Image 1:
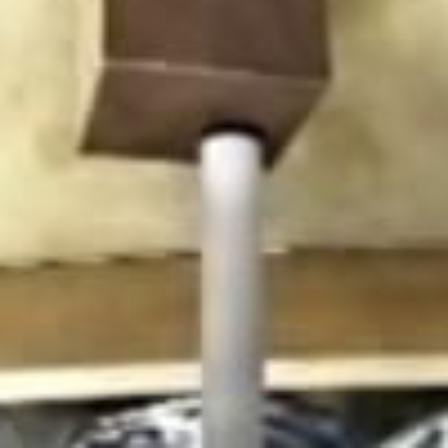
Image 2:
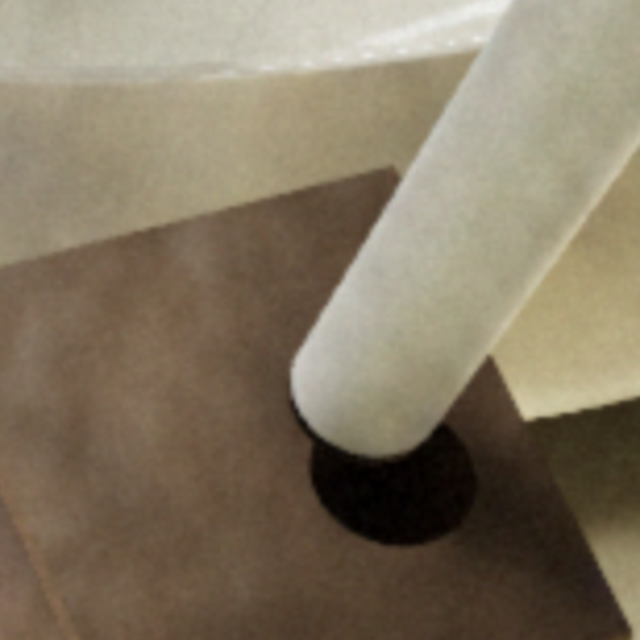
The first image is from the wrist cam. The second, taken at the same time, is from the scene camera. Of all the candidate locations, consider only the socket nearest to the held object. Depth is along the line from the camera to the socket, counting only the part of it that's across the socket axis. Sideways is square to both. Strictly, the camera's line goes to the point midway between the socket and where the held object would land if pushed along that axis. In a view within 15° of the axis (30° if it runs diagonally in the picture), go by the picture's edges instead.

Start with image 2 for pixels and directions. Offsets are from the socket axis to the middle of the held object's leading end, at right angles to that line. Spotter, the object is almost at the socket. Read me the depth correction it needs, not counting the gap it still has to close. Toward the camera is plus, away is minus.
+1 mm

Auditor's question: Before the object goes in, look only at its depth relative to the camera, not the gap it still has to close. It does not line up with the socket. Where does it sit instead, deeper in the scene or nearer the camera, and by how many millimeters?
Deeper in the scene, 1 mm

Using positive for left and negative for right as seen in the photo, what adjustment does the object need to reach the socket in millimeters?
-4 mm

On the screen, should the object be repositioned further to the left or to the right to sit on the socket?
It should be repositioned further to the right.

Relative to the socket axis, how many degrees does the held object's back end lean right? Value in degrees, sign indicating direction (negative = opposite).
2

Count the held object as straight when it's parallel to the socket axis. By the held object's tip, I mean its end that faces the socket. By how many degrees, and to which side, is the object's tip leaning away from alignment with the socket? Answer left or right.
2 degrees, left
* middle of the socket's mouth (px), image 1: [233, 134]
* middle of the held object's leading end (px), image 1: [230, 137]
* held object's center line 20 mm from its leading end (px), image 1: [232, 278]
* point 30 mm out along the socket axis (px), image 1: [234, 342]
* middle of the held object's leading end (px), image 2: [357, 403]
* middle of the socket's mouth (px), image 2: [392, 473]
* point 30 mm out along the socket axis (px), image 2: [631, 94]
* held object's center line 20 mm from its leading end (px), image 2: [513, 167]
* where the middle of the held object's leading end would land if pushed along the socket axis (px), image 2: [344, 425]
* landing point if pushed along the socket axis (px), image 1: [230, 123]

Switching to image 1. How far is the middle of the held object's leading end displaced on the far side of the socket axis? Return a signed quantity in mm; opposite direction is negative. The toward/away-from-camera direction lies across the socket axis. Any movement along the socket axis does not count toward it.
-4

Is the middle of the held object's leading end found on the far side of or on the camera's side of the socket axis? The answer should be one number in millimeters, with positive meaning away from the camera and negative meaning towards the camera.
-4
